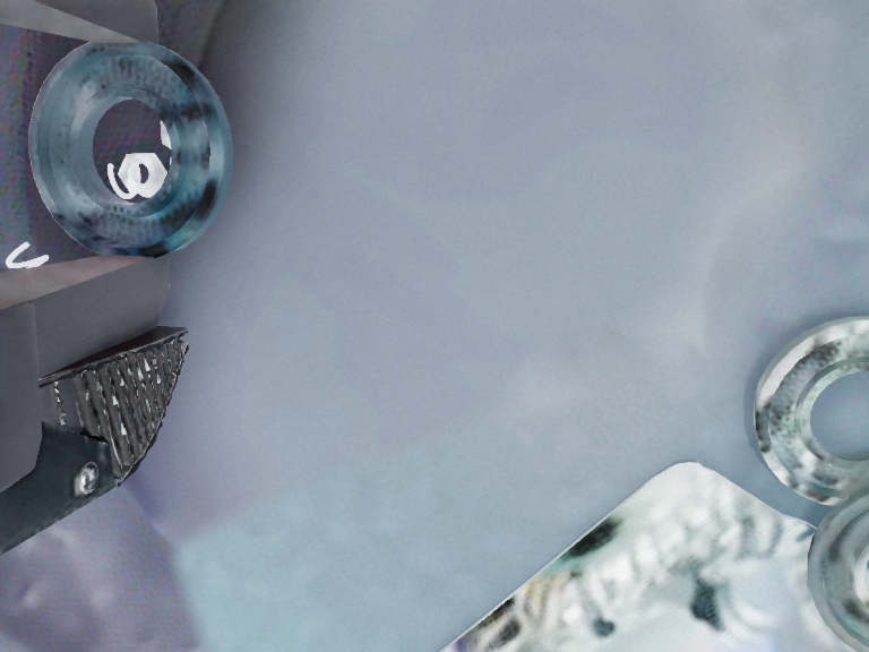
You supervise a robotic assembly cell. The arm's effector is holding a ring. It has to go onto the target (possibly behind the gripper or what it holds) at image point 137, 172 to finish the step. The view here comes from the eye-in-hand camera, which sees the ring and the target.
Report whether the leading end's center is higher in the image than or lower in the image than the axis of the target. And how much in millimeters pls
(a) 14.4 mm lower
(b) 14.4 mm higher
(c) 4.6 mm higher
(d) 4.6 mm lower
c
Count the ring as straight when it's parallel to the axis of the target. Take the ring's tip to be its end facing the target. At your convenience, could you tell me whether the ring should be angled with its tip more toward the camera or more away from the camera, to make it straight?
Away
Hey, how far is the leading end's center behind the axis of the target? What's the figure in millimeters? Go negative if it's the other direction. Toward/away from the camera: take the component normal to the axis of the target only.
-2.2
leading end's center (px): (137, 151)
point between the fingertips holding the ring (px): (154, 151)
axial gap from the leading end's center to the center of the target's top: 4.7 mm
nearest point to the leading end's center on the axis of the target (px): (128, 172)
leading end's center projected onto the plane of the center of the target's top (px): (146, 152)
